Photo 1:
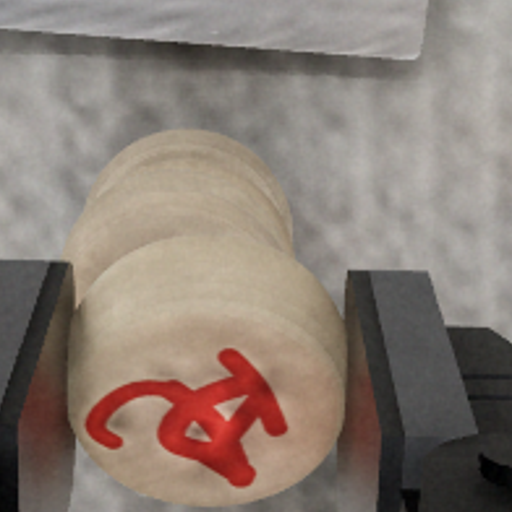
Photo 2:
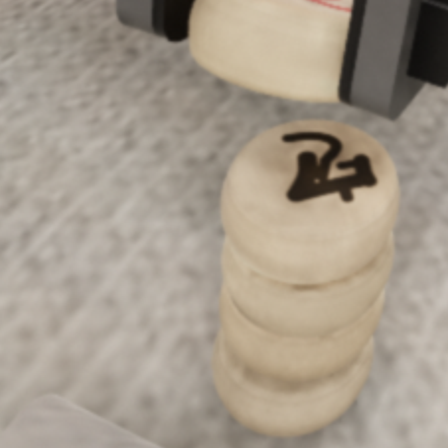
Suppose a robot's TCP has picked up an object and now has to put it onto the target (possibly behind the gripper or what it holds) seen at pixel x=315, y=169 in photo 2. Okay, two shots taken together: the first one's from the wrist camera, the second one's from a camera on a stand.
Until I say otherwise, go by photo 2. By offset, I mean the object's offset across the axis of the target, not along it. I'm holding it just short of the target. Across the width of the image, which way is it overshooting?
To the left.
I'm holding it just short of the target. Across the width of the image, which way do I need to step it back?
To the right.
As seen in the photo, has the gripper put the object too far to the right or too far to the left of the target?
It has put it too far to the left.
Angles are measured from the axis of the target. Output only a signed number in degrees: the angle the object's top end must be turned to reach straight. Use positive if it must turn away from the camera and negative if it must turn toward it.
-23
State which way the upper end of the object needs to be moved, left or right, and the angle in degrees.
Left, 10 degrees
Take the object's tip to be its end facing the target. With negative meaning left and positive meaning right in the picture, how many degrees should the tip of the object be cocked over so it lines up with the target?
10°
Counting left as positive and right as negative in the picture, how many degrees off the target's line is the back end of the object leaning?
-10°
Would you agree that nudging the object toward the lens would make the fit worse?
Yes
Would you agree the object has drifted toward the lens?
Yes
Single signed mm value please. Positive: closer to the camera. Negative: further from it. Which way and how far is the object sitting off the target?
2.5
